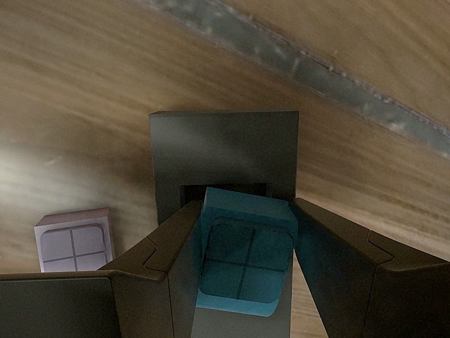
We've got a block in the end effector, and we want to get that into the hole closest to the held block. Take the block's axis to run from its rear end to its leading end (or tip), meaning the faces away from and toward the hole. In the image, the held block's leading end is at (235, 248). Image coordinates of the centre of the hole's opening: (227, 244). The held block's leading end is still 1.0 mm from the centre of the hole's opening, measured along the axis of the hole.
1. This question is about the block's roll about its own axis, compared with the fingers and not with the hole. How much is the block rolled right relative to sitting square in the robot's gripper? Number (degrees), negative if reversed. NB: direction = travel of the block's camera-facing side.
12
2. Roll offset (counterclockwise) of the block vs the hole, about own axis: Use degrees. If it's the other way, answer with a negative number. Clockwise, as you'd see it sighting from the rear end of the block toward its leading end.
-13
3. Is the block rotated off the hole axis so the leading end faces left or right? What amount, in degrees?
1° left
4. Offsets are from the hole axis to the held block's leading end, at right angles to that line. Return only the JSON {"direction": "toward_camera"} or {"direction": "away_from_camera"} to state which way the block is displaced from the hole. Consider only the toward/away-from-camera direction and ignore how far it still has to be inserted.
{"direction": "away_from_camera"}
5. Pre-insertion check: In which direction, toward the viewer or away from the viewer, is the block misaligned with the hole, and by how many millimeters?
Away from the viewer, 1 mm
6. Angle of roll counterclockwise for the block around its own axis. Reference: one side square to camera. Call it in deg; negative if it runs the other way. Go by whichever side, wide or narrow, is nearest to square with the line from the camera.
-19
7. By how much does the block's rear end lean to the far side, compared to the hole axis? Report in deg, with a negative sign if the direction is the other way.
1
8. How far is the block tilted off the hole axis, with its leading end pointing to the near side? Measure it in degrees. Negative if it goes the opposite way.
1
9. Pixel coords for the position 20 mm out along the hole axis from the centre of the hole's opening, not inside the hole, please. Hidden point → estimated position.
(228, 274)
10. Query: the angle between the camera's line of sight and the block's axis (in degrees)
30
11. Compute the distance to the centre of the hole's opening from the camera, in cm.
12.4 cm
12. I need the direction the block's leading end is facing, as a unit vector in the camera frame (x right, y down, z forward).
[-0.04, -0.26, 0.96]
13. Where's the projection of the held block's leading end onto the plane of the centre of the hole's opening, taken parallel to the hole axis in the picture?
(234, 247)
